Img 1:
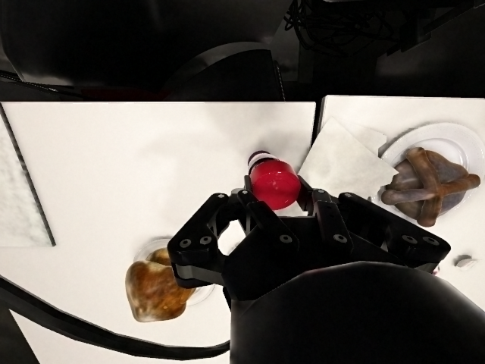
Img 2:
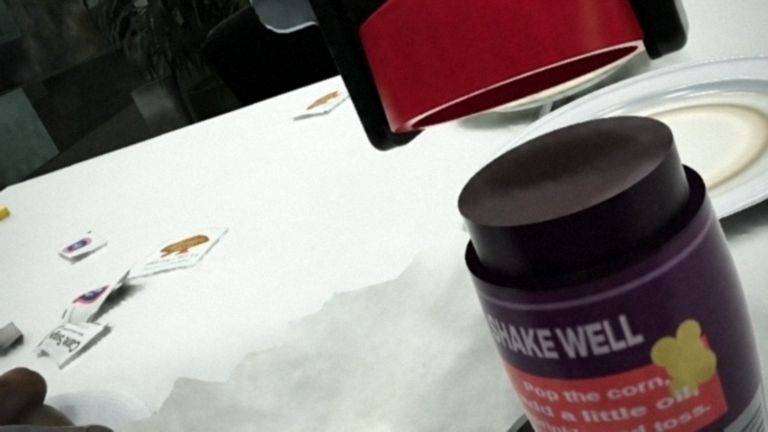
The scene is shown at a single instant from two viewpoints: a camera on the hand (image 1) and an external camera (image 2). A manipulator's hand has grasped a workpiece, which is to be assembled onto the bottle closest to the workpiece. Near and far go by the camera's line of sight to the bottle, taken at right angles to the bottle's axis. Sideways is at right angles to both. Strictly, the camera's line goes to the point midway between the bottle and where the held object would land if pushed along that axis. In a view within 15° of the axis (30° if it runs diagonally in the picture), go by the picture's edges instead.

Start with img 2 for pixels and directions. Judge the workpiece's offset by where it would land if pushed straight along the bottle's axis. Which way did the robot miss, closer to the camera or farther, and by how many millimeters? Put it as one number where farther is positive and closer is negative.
-2 mm

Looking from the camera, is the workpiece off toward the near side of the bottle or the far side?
Near side

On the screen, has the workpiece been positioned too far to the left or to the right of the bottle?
It has been positioned too far to the left.

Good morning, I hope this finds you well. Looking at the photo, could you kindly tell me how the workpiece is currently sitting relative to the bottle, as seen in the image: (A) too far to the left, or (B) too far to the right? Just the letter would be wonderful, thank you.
A

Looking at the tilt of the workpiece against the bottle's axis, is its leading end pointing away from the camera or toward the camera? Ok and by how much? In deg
21° toward

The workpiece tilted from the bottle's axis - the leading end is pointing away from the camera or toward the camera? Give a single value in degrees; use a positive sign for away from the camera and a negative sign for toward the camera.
-21
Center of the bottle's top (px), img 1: (268, 178)
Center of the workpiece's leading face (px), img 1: (271, 180)
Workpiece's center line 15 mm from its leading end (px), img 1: (274, 189)
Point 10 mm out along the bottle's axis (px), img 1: (269, 181)
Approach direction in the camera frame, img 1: [0.03, -0.27, 0.96]
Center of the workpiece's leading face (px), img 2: (522, 89)
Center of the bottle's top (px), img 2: (560, 167)
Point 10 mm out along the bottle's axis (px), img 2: (543, 120)
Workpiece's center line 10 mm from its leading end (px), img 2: (504, 36)
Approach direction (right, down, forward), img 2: [0.39, 0.85, 0.35]
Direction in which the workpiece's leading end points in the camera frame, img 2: [0.32, 0.95, 0.00]
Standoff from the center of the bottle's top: 18 mm
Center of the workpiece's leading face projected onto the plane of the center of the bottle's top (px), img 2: (553, 175)
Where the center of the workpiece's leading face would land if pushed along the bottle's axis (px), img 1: (269, 176)

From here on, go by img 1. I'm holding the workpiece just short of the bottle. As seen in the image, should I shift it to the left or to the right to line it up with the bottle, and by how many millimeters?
To the left, 2 mm

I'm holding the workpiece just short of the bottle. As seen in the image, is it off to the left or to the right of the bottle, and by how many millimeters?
To the right, 2 mm
